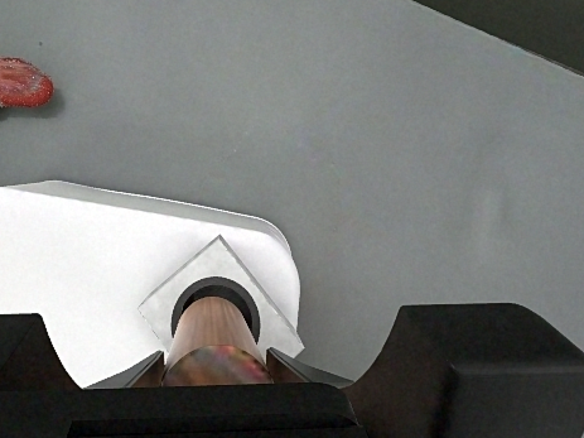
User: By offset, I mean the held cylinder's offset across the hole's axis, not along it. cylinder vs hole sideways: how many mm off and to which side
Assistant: 1.4 mm, left

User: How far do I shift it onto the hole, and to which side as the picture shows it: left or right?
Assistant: 1.4 mm to the right

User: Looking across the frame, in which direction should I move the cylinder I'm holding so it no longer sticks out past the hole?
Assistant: To the right.

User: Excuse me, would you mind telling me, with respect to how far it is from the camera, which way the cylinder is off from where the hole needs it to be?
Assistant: Too far from the camera

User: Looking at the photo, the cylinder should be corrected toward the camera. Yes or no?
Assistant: Yes

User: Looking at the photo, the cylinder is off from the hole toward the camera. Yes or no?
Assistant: No

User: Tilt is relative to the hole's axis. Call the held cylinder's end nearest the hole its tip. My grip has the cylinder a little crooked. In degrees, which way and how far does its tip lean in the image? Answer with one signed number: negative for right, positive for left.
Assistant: 3°

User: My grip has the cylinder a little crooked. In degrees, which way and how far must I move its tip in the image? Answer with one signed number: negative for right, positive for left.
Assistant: -3°

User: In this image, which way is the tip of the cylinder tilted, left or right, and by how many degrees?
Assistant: Left, 3 degrees

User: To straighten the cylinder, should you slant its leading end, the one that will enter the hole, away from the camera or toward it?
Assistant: toward
